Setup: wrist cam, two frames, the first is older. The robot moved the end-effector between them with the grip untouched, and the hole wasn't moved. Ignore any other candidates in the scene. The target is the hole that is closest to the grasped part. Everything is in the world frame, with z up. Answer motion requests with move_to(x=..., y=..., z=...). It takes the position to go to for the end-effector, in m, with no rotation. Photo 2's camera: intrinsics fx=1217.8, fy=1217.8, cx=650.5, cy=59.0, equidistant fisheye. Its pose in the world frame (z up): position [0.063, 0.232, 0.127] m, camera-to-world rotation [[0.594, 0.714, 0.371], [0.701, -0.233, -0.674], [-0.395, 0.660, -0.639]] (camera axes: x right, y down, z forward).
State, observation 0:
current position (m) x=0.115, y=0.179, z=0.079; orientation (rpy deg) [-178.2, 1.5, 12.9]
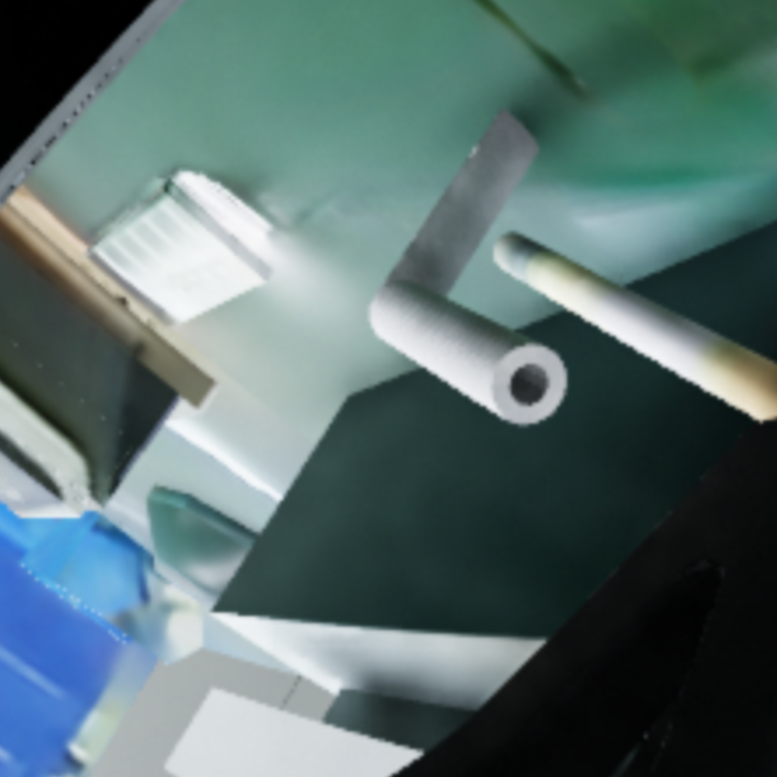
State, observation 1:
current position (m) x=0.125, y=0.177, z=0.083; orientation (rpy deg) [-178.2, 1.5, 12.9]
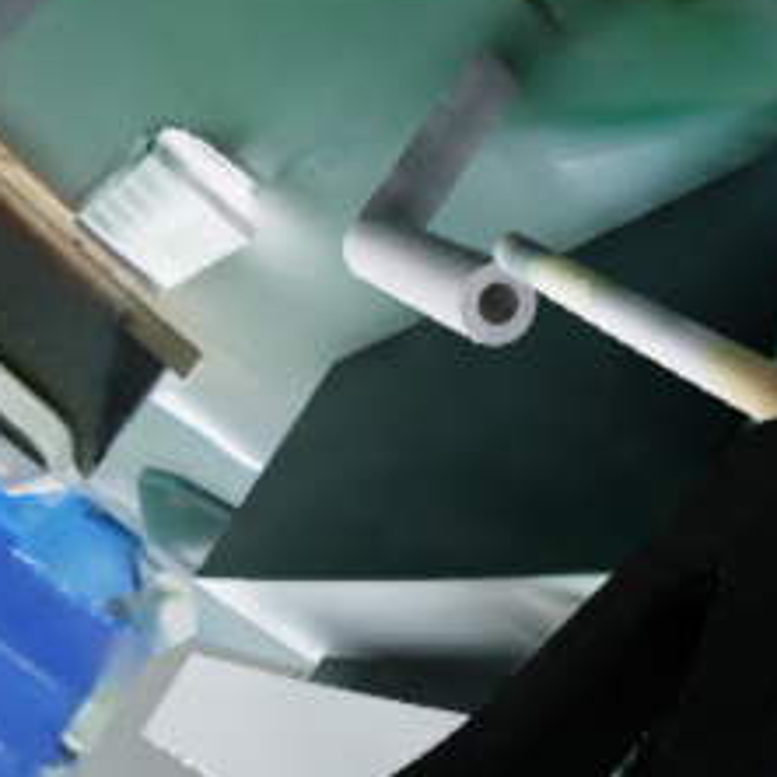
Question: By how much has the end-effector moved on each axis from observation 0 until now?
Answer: x=0.010, y=-0.002, z=0.004
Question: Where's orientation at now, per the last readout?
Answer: [-178.2, 1.5, 12.9]
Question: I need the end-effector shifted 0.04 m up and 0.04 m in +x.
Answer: move_to(x=0.165, y=0.177, z=0.123)
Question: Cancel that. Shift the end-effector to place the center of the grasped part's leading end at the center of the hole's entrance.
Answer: move_to(x=0.130, y=0.172, z=0.087)
